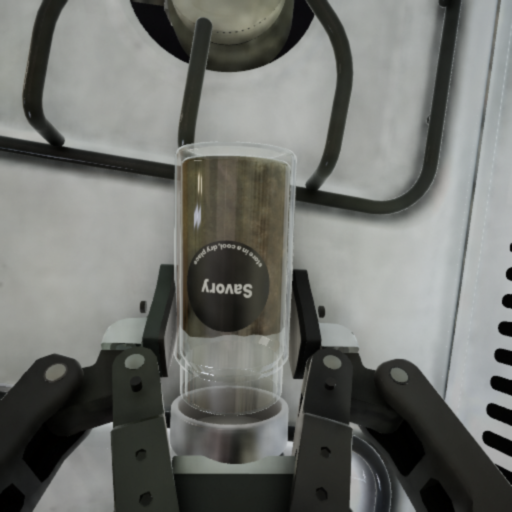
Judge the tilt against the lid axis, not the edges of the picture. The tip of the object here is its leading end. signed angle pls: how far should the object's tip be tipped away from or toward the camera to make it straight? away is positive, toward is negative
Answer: -9°
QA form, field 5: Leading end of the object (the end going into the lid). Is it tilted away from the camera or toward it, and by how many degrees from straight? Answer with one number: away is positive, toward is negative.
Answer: 9°
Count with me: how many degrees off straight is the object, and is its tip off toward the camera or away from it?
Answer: 9 degrees, away from the camera.
